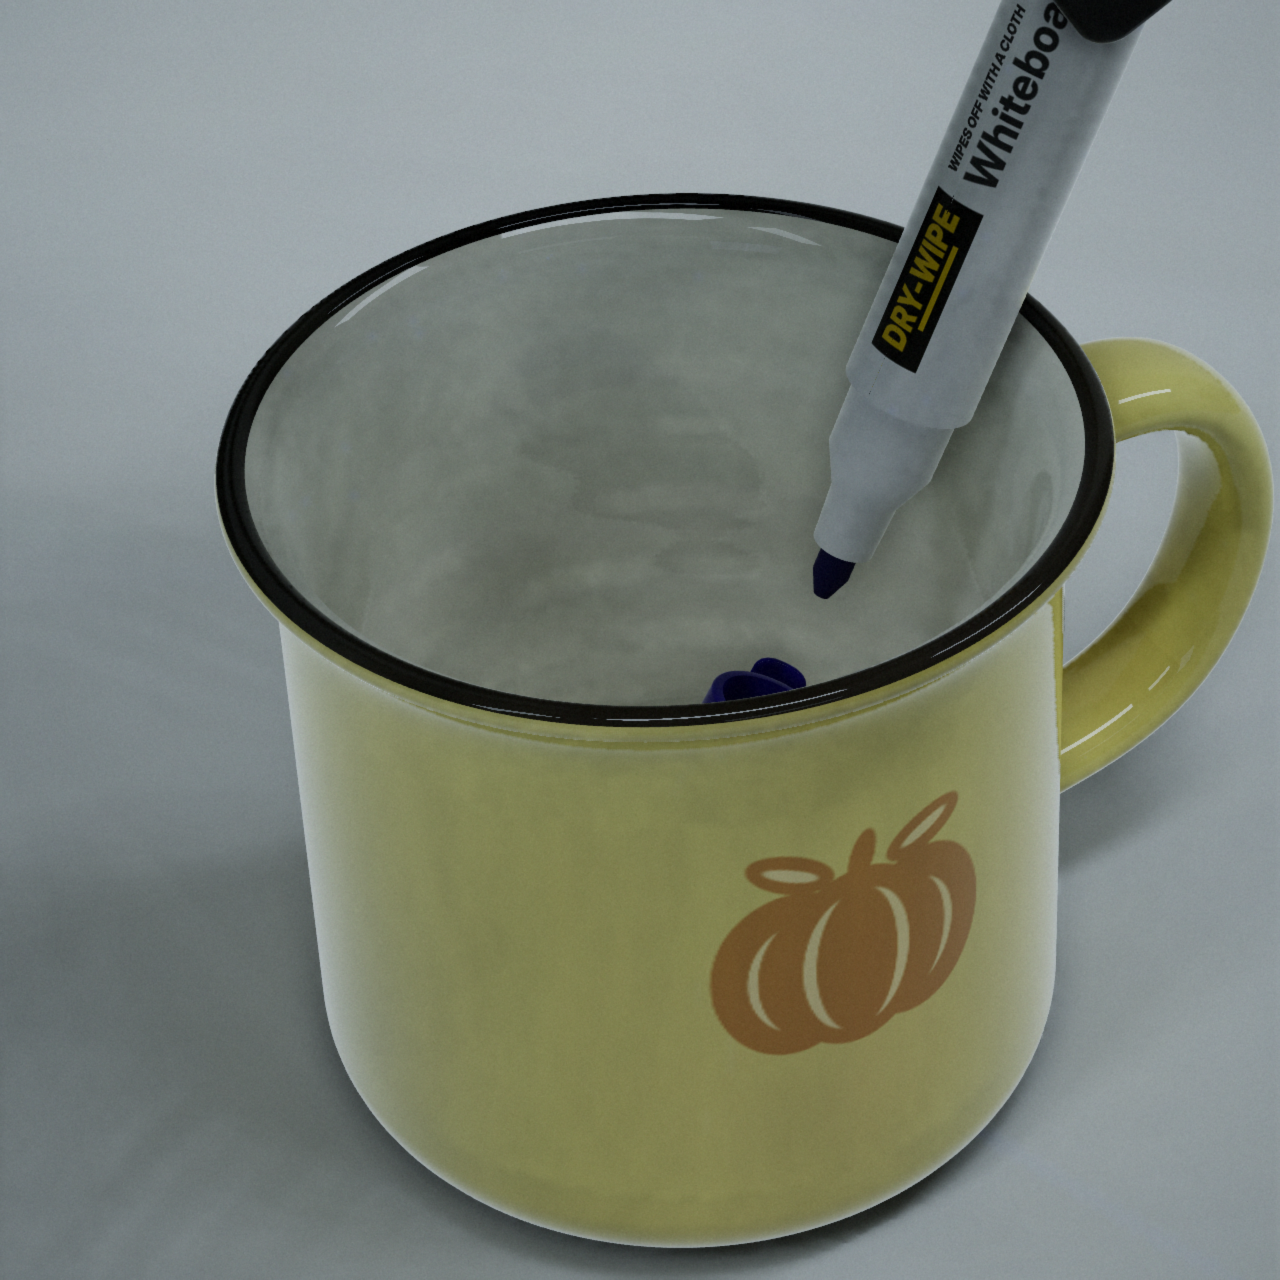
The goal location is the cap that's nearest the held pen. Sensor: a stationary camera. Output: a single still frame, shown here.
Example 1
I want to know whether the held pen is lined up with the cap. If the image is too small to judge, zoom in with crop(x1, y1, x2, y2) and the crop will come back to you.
crop(560, 380, 1020, 840)
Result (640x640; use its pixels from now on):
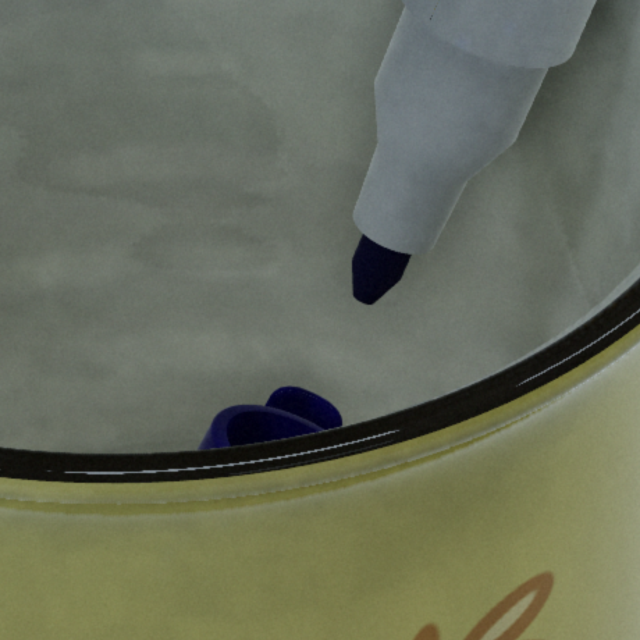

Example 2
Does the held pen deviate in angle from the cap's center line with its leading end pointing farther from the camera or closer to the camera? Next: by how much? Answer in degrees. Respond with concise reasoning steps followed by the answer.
If it were straight, the held pen would be seen about 66° from end-on
It's seen about 62° from end-on
Its back end leans 66 - 62 = 4° closer to the camera, so its leading end points farther from the camera
So: farther, 4°

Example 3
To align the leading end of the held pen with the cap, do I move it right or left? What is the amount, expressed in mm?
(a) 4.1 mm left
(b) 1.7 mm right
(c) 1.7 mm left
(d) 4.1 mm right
b

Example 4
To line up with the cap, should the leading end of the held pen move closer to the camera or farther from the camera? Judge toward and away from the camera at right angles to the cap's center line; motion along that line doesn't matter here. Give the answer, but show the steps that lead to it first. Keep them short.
Leading end at [362, 302], cap at [297, 460]
Gap along the axis ≈ 13.1 mm
Pushed straight in, it lands at [292, 426]
Its miss has a component of 26.8 px farther from the camera
Scale that way ≈ 5.26 px/mm
Offset = 26.8 / 5.26 = 5.1 mm
So: closer

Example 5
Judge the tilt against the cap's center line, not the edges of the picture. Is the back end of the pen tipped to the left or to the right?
left

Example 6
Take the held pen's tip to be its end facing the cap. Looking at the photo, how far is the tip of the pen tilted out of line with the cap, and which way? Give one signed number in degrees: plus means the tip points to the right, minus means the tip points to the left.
5°

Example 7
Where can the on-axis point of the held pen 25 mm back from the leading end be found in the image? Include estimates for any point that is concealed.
[470, 51]

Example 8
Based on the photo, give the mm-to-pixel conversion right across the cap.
12.0

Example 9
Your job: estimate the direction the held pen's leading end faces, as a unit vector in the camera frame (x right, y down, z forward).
[-0.32, 0.80, 0.50]

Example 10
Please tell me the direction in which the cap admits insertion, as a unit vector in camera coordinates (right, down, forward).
[-0.42, 0.79, 0.44]

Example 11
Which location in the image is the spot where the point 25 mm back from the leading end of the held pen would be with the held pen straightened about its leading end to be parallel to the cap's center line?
[499, 56]

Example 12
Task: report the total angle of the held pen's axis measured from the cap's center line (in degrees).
7°
